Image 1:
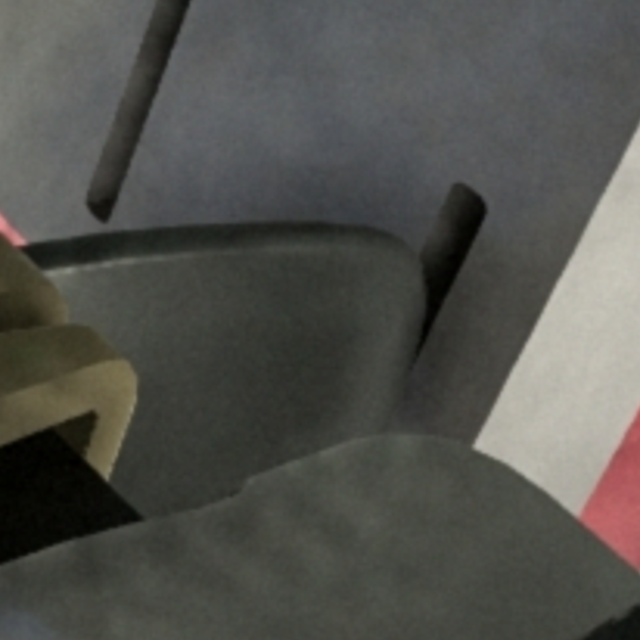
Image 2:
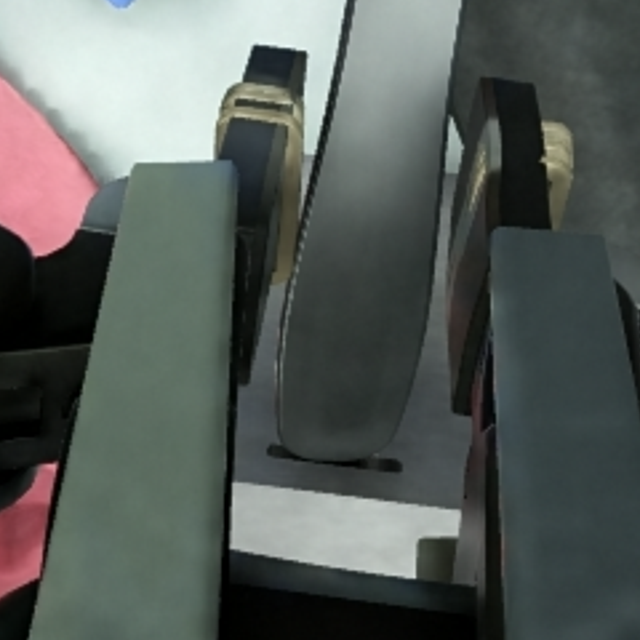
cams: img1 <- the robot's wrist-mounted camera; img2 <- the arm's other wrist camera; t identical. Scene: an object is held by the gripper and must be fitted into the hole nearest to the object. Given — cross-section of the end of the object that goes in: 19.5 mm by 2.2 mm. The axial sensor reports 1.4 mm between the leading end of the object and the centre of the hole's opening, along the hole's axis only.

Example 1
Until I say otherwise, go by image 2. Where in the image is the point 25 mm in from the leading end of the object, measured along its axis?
(354, 321)
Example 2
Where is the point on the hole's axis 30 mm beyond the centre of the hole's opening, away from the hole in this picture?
(362, 292)
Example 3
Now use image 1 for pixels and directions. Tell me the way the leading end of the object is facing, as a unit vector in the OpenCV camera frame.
[0.70, -0.09, 0.70]
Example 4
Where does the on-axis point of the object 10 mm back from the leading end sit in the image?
(281, 384)
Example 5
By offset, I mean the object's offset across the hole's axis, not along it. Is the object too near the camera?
Yes
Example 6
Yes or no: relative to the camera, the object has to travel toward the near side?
No
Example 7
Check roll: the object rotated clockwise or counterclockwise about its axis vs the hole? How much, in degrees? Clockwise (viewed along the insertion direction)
Counterclockwise, 9°
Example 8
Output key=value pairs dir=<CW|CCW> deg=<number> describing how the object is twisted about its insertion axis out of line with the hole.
dir=CCW deg=9
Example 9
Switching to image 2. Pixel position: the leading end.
(331, 457)
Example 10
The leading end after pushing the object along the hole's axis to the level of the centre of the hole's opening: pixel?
(330, 465)
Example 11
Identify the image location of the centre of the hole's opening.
(334, 458)
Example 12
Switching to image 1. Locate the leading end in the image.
(402, 360)
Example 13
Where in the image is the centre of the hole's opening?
(405, 334)
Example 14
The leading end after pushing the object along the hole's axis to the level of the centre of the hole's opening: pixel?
(418, 357)
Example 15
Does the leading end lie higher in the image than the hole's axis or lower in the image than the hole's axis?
Lower
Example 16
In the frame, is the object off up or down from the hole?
down
